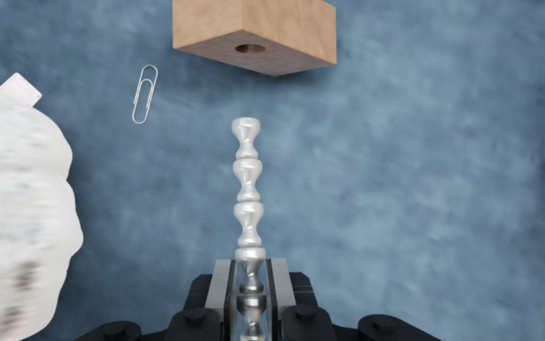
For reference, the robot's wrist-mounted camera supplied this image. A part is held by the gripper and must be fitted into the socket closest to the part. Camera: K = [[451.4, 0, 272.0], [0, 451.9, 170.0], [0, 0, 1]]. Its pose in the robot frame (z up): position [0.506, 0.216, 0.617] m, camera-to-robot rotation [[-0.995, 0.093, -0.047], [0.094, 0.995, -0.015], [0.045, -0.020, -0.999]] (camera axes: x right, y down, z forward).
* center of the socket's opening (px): [250, 48]
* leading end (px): [245, 121]
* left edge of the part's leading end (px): [231, 121]
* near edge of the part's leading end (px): [245, 116]
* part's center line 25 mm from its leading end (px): [247, 185]
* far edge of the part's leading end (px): [246, 126]
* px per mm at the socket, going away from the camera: 0.8
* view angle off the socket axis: 74°
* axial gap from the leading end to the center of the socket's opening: 27 mm
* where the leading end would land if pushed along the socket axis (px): [244, 52]

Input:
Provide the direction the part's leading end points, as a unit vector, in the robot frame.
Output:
[-0.06, -0.97, -0.24]

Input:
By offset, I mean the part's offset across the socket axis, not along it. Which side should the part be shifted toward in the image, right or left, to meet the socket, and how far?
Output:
Right, 2 mm

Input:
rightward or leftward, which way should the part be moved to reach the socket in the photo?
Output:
rightward

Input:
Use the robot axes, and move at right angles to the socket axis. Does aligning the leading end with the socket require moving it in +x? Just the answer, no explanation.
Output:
no

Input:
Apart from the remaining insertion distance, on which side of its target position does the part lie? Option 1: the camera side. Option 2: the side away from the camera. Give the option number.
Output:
2

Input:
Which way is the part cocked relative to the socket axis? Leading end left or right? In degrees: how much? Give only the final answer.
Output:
1° left

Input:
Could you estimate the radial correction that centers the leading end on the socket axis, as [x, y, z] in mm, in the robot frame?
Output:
[-2.1, 0.2, 4.5]

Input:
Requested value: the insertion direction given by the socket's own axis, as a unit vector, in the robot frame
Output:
[-0.08, -1.00, 0.00]

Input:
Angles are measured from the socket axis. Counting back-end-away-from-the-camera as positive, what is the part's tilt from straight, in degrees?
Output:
-14 degrees

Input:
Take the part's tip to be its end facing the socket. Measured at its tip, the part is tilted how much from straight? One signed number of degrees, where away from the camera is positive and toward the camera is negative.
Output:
+14°
